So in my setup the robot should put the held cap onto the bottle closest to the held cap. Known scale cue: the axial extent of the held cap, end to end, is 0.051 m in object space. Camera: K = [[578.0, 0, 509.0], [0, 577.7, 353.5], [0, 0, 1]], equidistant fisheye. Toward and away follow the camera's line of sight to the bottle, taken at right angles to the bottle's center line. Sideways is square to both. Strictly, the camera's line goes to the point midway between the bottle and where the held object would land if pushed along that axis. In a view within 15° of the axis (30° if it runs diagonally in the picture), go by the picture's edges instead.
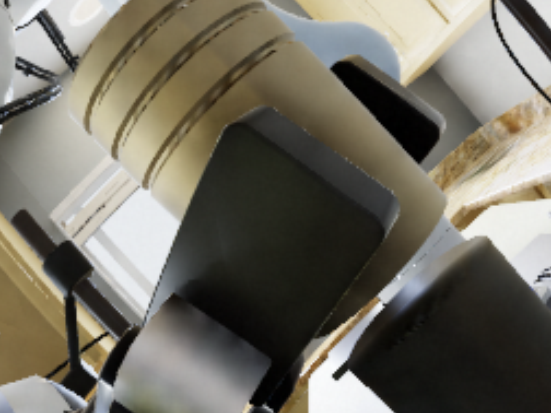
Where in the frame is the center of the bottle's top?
(415, 300)

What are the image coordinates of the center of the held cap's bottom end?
(375, 264)

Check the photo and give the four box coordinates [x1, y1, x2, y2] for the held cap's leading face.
[309, 195, 448, 339]

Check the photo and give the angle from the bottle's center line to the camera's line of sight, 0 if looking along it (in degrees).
77.4

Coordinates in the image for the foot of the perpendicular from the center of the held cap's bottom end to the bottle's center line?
(381, 264)

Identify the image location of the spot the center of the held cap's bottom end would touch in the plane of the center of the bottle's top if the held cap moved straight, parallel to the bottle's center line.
(408, 299)

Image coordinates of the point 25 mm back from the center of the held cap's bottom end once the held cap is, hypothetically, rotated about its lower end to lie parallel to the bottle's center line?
(265, 146)

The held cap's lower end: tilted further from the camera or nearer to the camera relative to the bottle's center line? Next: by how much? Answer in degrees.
4.5° further

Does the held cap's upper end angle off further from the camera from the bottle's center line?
No

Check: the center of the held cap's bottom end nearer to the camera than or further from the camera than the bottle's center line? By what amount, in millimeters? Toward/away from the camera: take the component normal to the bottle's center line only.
3.7 mm further

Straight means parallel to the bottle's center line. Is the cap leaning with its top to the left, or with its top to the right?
Top to the left
